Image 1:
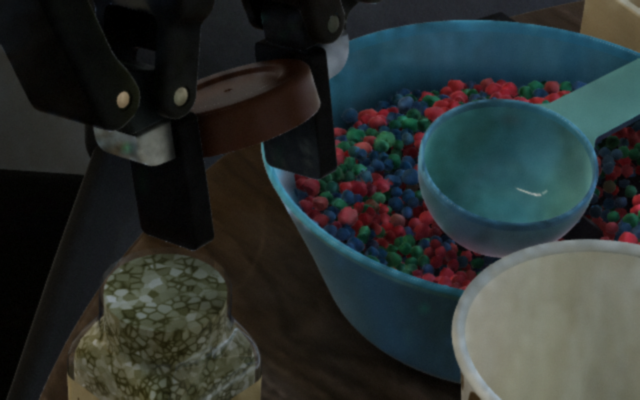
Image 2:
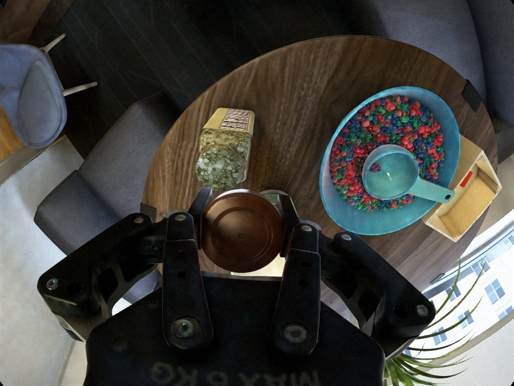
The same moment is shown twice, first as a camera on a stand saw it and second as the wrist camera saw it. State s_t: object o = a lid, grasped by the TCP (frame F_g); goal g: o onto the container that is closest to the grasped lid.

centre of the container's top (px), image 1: (165, 287)
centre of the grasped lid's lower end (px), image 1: (240, 128)
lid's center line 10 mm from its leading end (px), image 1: (229, 93)
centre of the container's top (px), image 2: (217, 172)
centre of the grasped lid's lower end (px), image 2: (242, 228)
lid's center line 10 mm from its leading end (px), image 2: (241, 235)
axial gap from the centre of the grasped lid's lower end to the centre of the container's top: 45 mm
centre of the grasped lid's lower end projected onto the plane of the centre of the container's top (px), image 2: (246, 183)
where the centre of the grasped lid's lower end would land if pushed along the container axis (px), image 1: (236, 264)
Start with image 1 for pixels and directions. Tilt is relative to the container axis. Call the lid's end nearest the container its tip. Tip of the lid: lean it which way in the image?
Left
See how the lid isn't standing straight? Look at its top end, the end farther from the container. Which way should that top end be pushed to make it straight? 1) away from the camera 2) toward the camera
2
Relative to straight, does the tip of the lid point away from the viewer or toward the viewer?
toward
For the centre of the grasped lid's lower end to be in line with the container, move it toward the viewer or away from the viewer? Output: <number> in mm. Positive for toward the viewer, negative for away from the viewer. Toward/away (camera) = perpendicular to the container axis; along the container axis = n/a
11
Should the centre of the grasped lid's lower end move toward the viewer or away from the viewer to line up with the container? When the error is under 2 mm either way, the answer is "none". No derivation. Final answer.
toward
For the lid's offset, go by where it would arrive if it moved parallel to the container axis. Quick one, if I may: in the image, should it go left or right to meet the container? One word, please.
left
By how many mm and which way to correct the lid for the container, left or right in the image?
19 mm left
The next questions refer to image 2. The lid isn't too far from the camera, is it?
Yes, it is.
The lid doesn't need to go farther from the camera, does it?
No, it doesn't.
